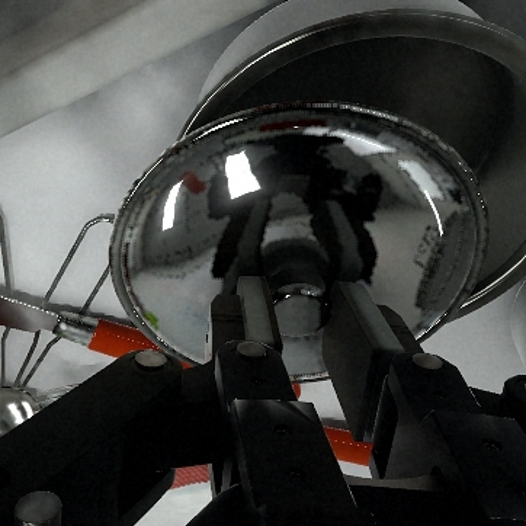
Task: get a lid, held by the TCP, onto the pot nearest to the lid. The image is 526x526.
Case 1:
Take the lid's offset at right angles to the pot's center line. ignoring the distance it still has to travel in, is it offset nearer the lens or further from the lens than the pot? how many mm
further from the lens, 11 mm

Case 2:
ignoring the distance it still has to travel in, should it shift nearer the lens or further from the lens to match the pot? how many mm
nearer the lens, 11 mm
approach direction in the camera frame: [0.08, -0.69, 0.72]
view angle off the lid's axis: 43 degrees
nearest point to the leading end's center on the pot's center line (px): (364, 218)

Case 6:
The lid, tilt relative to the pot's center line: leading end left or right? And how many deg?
left, 1 degree

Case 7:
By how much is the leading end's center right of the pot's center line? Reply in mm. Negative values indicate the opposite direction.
-19

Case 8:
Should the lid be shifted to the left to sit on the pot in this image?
No
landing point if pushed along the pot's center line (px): (290, 256)
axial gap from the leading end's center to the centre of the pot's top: 3 mm
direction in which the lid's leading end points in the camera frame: [0.06, -0.69, 0.72]
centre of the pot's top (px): (363, 212)
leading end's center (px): (291, 263)
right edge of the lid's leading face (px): (487, 230)
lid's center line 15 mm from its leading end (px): (296, 304)
